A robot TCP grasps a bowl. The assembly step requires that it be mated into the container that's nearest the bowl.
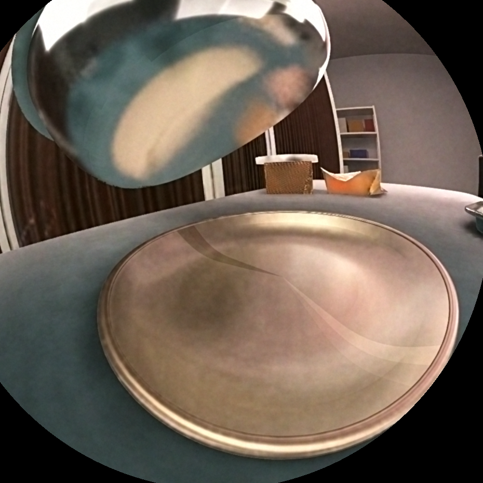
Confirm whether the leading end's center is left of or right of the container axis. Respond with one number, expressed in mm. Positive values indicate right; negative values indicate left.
-17.1
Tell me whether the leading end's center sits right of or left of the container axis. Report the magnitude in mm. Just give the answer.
left, 17.1 mm
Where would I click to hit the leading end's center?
[232, 133]
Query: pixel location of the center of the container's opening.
[283, 246]
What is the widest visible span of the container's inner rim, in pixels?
342 px
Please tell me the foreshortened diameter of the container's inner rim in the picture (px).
221 px
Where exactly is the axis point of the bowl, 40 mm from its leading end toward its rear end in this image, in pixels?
[180, 63]
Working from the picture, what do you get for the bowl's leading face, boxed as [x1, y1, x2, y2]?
[126, 54, 325, 190]
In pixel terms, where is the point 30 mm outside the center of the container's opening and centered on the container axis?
[282, 168]
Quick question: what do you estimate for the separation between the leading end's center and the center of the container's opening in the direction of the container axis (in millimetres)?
44.0 mm
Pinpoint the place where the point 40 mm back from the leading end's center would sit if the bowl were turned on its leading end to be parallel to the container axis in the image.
[221, 46]
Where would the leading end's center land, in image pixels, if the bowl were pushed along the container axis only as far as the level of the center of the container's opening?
[240, 249]
